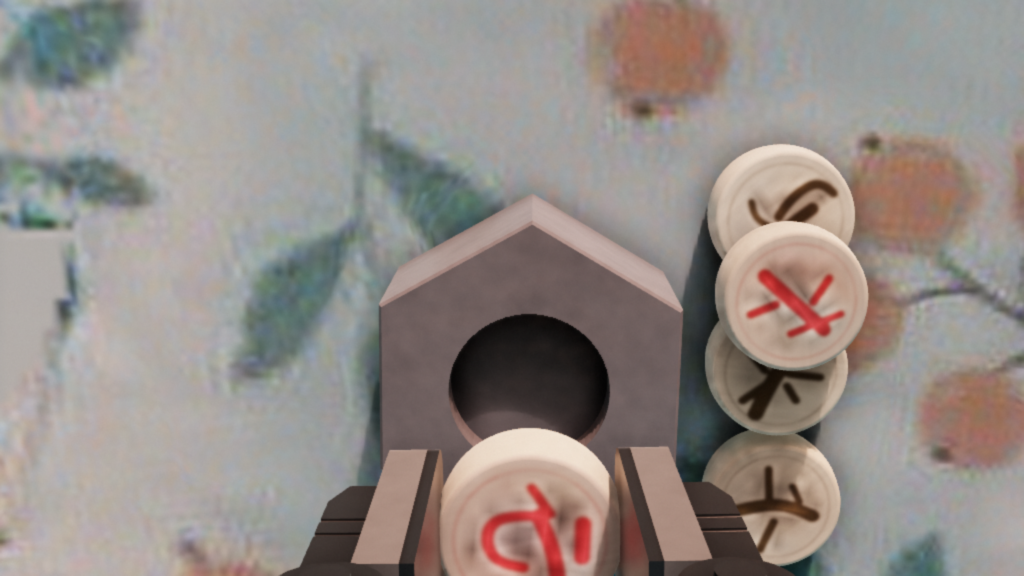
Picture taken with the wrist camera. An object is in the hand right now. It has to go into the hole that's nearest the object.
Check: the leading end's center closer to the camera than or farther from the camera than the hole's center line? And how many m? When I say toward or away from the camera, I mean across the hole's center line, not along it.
0.007 m farther

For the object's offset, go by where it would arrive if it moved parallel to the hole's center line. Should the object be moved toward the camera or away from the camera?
toward the camera

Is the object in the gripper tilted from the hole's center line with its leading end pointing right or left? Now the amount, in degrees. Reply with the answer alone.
0.4 degrees left

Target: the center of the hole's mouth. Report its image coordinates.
(529, 392)

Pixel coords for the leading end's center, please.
(529, 509)

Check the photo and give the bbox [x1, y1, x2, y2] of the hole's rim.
[448, 314, 609, 468]

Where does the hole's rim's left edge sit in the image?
(448, 391)

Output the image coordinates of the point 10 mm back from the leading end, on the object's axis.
(529, 541)

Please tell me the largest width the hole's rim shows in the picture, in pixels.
161

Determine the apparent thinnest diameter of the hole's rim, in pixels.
153

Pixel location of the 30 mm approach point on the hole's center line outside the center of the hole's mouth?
(528, 460)

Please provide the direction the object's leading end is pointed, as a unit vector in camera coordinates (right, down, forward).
[0.01, -0.23, 0.97]

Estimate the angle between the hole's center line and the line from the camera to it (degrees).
18.0

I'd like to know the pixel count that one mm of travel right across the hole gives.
6.2

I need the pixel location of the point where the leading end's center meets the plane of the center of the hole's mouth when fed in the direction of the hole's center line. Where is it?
(529, 434)

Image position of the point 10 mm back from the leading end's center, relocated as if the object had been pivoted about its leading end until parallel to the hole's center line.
(529, 541)
